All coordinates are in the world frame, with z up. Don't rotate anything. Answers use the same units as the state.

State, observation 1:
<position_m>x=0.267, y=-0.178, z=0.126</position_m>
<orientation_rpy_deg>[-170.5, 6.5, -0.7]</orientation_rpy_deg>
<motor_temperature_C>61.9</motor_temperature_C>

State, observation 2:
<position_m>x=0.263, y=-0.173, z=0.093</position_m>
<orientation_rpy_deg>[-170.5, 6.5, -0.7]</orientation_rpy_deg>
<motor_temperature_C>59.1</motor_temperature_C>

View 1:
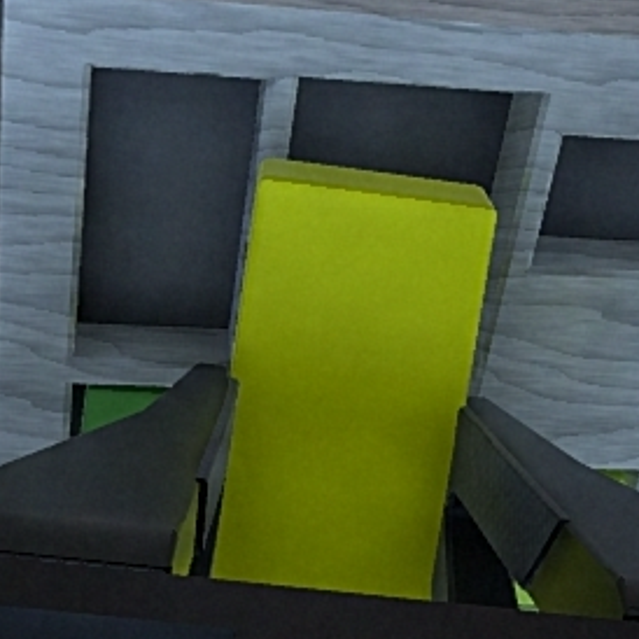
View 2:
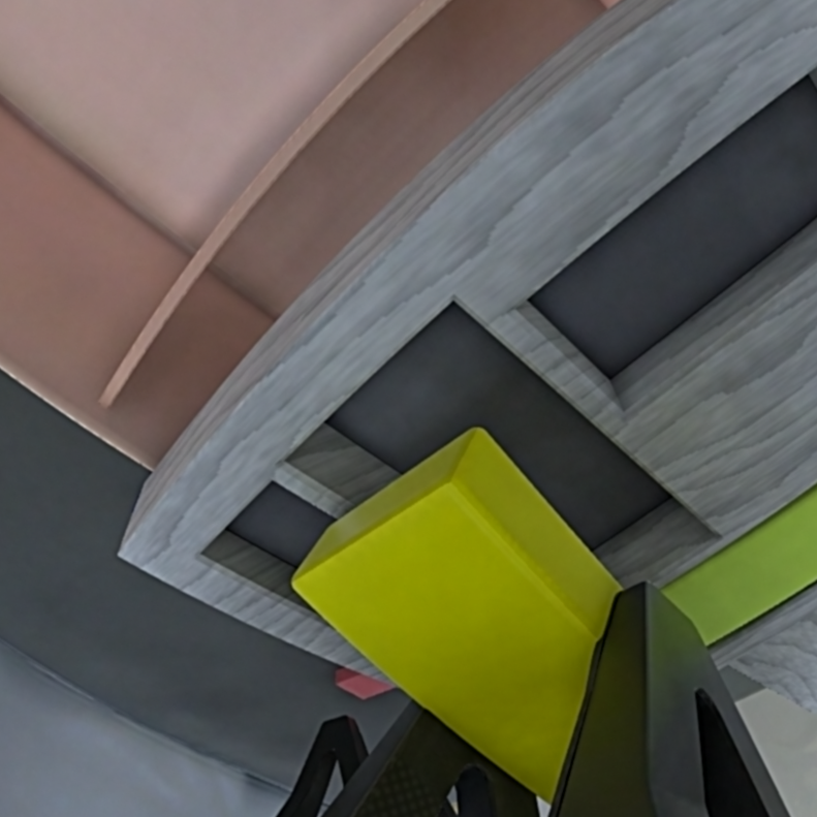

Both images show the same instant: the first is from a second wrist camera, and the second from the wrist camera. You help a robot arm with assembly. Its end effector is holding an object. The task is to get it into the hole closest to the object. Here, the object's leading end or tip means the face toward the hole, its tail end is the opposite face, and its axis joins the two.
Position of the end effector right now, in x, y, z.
x=0.263, y=-0.173, z=0.093

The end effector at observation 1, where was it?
x=0.267, y=-0.178, z=0.126

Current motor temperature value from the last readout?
59.1 C

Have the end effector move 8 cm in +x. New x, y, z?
x=0.343, y=-0.173, z=0.093

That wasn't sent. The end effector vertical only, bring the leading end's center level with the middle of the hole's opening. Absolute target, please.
x=0.263, y=-0.173, z=0.079
